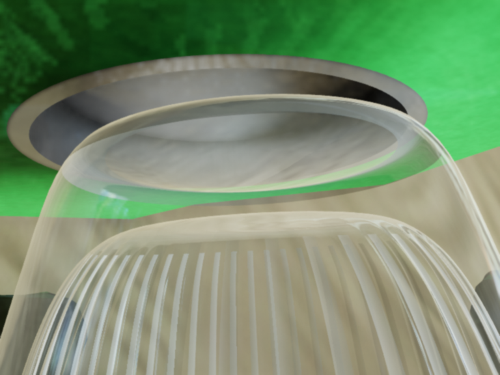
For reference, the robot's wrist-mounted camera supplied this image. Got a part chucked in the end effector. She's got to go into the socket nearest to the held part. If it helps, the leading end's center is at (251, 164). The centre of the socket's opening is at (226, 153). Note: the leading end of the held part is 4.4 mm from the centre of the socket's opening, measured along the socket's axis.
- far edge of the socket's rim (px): (231, 185)
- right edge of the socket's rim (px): (392, 144)
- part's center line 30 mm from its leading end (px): (262, 353)
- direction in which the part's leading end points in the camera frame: [-0.05, -0.98, 0.19]
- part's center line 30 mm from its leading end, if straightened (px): (264, 353)
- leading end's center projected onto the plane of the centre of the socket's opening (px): (250, 138)
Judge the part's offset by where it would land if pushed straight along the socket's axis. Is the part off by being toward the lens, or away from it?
Toward the lens, 8.2 mm.
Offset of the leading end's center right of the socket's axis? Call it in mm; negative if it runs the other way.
4.5
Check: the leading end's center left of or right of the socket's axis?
right
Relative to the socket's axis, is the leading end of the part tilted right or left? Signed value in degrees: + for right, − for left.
1
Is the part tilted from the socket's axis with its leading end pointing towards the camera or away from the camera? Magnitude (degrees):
away, 1°
